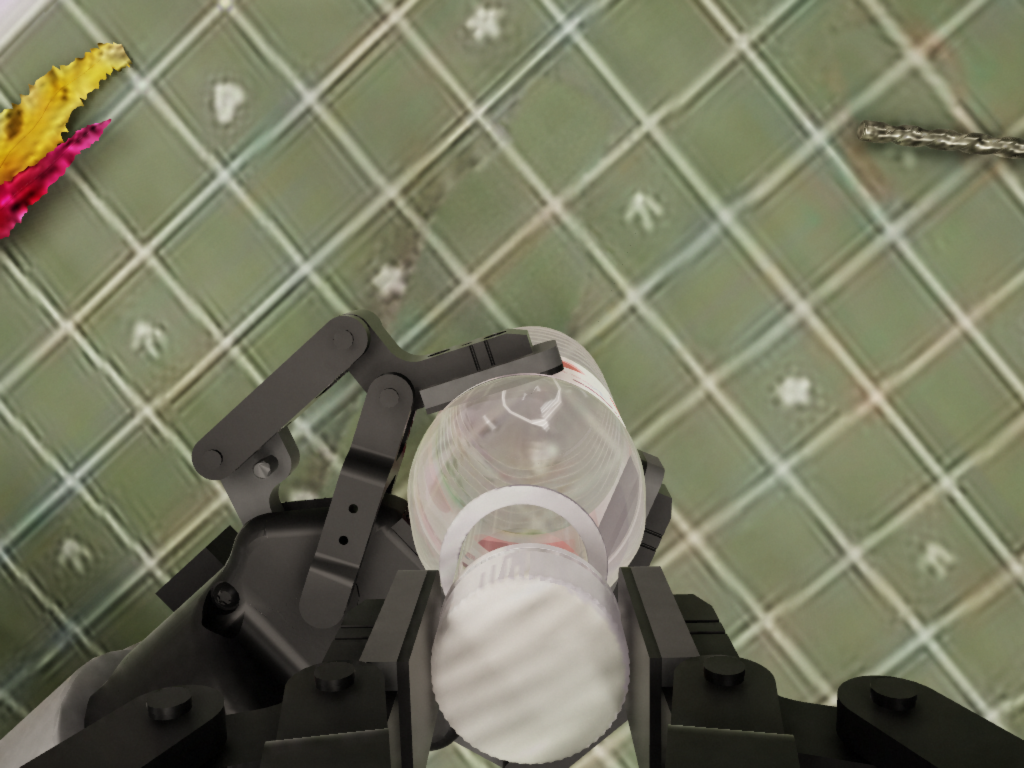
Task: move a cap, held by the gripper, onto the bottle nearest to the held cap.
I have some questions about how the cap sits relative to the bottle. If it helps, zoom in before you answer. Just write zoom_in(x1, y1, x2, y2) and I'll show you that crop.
zoom_in(350, 358, 760, 768)
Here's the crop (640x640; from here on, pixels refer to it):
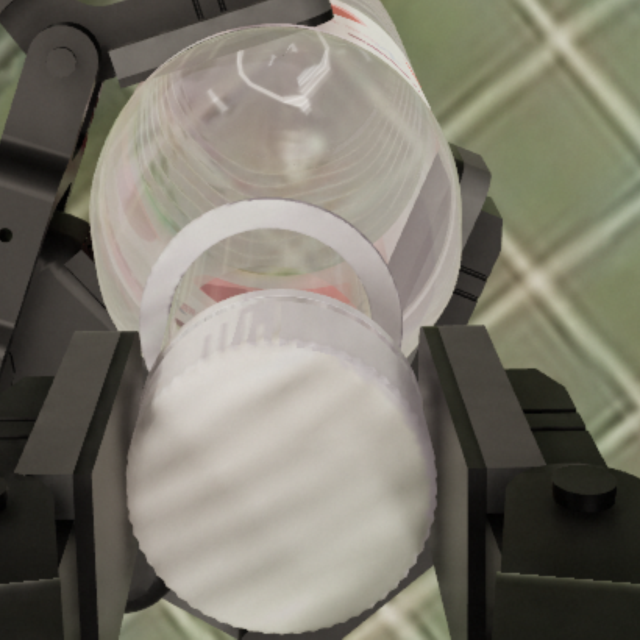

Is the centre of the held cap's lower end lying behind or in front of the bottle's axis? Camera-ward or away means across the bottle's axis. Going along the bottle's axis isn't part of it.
behind

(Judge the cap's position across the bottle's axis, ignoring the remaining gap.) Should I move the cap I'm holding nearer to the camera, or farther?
I should move it nearer.

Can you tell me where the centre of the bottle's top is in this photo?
(270, 327)

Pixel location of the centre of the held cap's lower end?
(281, 425)

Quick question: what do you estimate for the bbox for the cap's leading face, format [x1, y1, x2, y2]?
[140, 288, 424, 558]

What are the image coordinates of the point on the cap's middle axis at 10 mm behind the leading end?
(281, 466)

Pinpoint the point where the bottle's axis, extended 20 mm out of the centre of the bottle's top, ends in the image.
(267, 390)

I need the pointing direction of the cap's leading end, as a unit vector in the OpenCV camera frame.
[0.02, -0.15, 0.99]

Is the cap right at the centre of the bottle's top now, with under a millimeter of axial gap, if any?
no

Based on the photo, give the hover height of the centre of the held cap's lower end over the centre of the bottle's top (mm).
23.9

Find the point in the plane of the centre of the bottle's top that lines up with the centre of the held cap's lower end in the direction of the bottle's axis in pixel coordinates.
(283, 346)

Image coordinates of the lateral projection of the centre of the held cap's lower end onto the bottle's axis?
(267, 404)
